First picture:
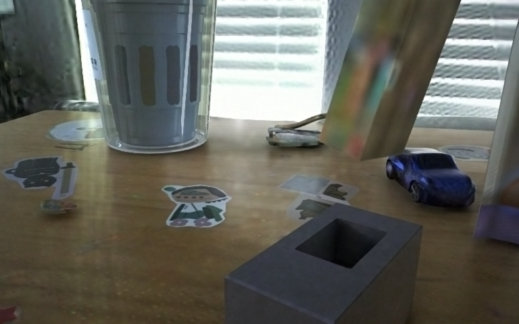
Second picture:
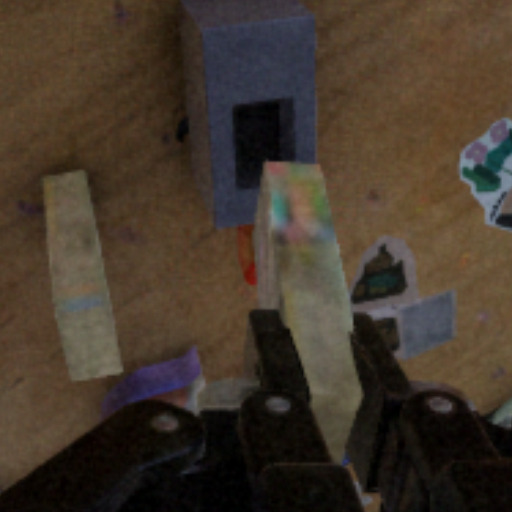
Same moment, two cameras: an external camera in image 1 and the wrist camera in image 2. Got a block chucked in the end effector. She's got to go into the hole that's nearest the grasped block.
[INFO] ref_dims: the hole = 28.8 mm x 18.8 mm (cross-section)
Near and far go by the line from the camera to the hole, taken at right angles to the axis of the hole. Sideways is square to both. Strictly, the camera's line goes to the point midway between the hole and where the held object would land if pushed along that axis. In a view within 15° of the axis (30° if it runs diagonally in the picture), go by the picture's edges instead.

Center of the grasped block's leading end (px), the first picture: (361, 148)
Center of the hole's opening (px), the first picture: (343, 240)
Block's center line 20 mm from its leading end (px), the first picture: (383, 82)
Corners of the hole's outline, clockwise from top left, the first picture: (293, 249), (337, 217), (388, 232), (350, 269)
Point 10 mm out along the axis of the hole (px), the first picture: (345, 211)
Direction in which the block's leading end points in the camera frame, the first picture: [-0.24, 0.91, 0.33]
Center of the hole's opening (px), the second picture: (264, 144)
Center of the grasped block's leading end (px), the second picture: (285, 200)
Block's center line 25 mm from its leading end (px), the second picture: (295, 262)
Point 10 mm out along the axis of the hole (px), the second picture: (274, 159)
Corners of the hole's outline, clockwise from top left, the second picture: (231, 105), (294, 96), (295, 181), (236, 191)
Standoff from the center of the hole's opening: 30.8 mm
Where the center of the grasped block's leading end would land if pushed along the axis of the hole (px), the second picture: (254, 148)
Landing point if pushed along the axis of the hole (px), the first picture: (353, 242)

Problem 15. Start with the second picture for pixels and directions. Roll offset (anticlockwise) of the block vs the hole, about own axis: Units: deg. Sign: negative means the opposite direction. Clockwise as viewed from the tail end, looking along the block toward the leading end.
-7.6

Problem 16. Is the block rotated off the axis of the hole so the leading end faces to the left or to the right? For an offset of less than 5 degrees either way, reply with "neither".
Right

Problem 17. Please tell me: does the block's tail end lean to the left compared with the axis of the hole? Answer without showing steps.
Yes

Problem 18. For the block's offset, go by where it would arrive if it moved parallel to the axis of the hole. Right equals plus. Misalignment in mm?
-3.2 mm

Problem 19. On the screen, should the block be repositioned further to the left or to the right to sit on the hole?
It should be repositioned further to the right.

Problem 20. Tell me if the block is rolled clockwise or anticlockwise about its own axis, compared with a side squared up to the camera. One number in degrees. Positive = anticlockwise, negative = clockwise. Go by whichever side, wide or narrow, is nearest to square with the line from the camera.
-15.4
